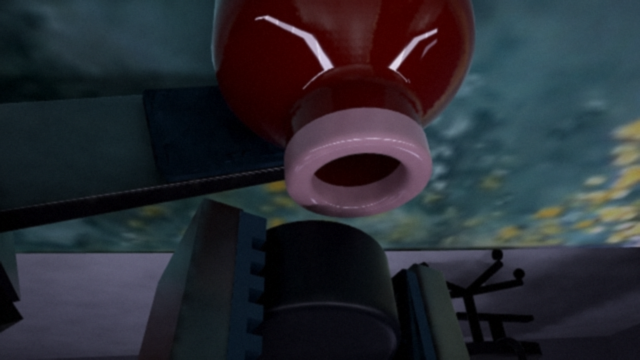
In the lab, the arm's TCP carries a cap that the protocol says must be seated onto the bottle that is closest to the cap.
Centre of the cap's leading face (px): (309, 273)
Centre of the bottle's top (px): (358, 185)
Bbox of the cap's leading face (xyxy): [229, 218, 387, 316]
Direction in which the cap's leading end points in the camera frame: [-0.07, -0.67, 0.74]
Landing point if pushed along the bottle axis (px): (307, 232)
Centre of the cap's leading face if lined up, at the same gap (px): (364, 230)

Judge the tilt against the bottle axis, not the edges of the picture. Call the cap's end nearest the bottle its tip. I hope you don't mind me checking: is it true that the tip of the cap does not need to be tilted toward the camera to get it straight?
No

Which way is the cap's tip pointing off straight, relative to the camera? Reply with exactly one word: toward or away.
away

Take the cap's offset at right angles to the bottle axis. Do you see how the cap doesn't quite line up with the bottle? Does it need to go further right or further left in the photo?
It needs to go further right.

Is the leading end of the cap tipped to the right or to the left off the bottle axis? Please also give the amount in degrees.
1 degree left

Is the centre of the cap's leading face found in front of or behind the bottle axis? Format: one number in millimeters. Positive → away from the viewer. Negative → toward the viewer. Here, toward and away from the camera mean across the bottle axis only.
14.1

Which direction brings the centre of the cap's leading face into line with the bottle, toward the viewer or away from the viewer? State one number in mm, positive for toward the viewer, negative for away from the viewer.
14.1
